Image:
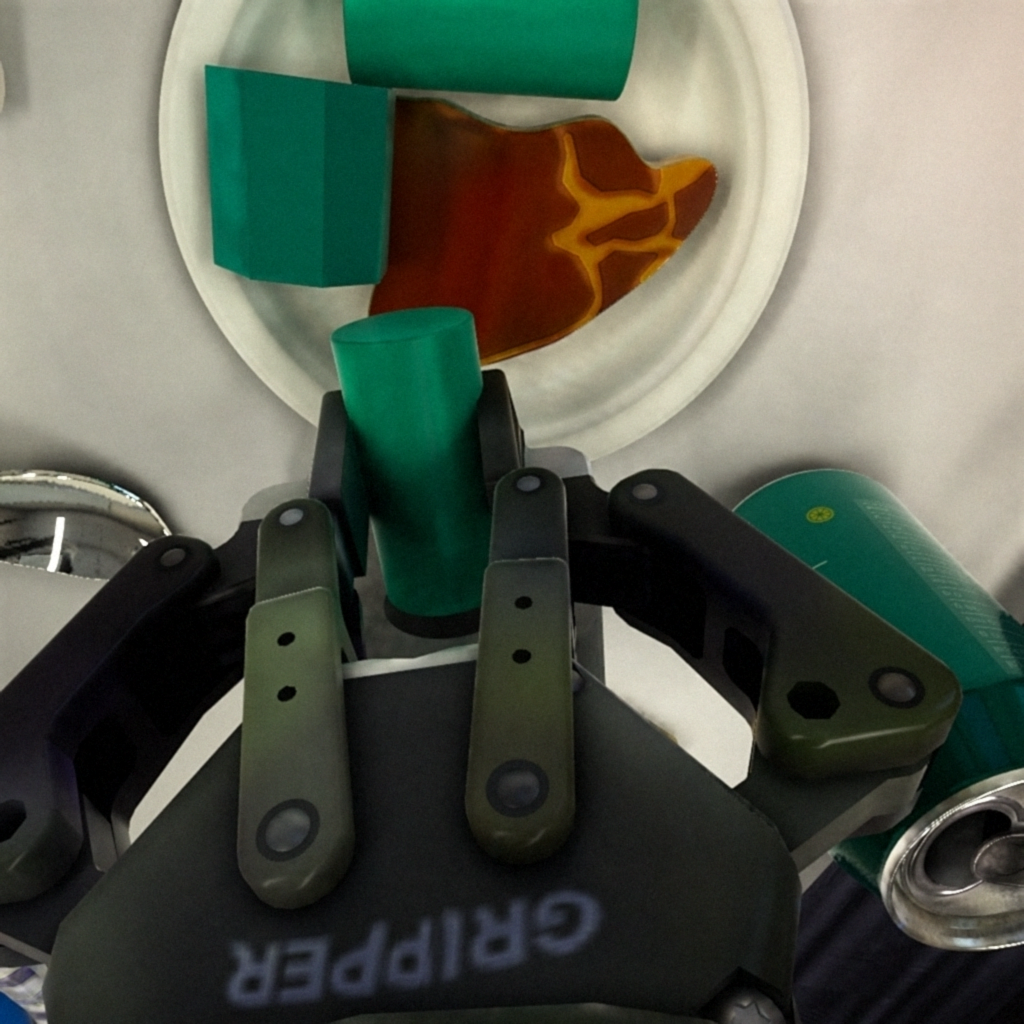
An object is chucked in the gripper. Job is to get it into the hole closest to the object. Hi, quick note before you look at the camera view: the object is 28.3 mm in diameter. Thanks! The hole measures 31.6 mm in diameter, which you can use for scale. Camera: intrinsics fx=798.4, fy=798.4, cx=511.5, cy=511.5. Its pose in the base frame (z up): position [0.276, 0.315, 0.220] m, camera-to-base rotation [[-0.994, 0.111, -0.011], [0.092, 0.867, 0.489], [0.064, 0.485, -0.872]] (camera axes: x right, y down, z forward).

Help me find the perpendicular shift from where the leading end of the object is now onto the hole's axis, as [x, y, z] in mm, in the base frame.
[-0.3, 0.0, 0.3]

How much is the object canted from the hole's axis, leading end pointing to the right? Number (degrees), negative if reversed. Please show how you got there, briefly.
Leading end at (448, 582)
50 mm back along its center line: (410, 370)
If it were straight, that would be at (416, 374)
The difference has a component of 5.3 px to the left
At about 5.03 px/mm, that's 5.3 / 5.03 = 1.1 mm
Its back end leans asin(1.1 / 50) = 1° that way, so its leading end points to the right
=> 1

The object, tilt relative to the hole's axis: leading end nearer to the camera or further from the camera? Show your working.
If it were straight, the object would be seen about 56° from end-on
It's seen about 60° from end-on
Its back end leans 60 - 56 = 4° further from the camera, so its leading end points nearer to the camera
=> Nearer

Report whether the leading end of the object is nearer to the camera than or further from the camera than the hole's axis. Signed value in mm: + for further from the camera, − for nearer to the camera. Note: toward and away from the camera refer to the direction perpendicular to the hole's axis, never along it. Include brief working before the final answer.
Leading end at (448, 582), hole at (452, 595)
Gap along the axis ≈ 3.5 mm
Pushed straight in, it lands at (450, 594)
Its miss has a component of 0.8 px further from the camera
Scale that way ≈ 2.47 px/mm
Offset = 0.8 / 2.47 = 0.3 mm
=> 0.3

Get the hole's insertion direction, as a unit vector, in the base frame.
[0.00, 1.00, 0.00]
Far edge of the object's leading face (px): (444, 553)
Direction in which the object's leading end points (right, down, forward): [0.12, 0.89, 0.43]
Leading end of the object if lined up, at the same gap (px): (450, 583)
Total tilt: 4°
